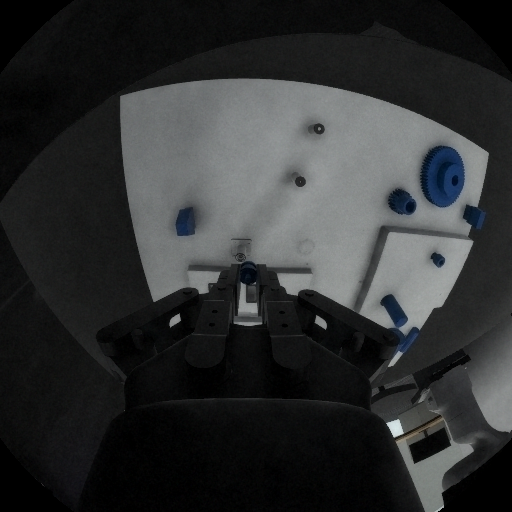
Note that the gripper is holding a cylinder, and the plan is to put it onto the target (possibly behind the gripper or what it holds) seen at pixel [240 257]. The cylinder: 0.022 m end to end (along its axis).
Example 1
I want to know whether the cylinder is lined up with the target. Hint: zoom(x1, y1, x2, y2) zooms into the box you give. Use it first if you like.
zoom(200, 230, 300, 330)
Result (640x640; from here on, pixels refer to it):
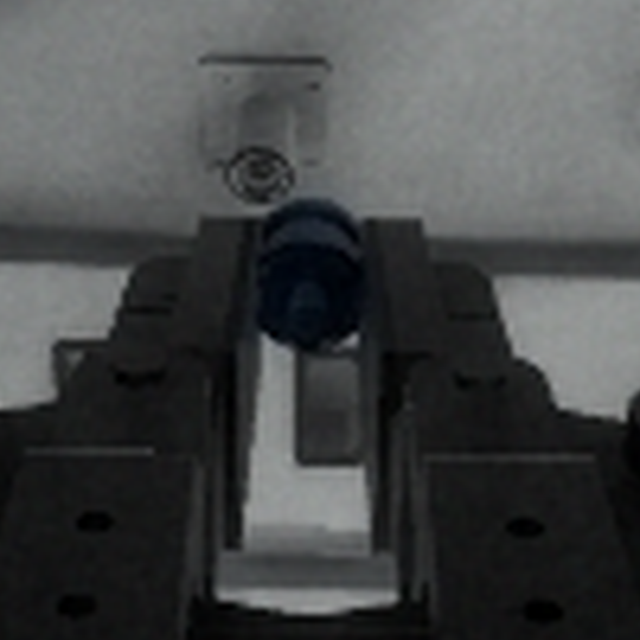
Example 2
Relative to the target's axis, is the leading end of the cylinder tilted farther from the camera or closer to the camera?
Farther
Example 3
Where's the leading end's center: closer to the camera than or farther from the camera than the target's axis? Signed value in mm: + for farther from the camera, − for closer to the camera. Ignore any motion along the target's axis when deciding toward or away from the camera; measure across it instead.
3
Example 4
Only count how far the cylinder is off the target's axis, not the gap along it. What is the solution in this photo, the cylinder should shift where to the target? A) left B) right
A
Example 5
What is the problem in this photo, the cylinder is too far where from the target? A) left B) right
B
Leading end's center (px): [308, 253]
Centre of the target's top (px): [258, 178]
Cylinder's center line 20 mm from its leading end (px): [307, 314]
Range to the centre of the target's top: 17.6 cm
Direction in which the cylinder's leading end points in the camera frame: [-0.03, -0.27, 0.96]
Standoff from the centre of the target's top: 12 mm
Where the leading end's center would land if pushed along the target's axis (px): [310, 202]
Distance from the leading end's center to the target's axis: 7 mm
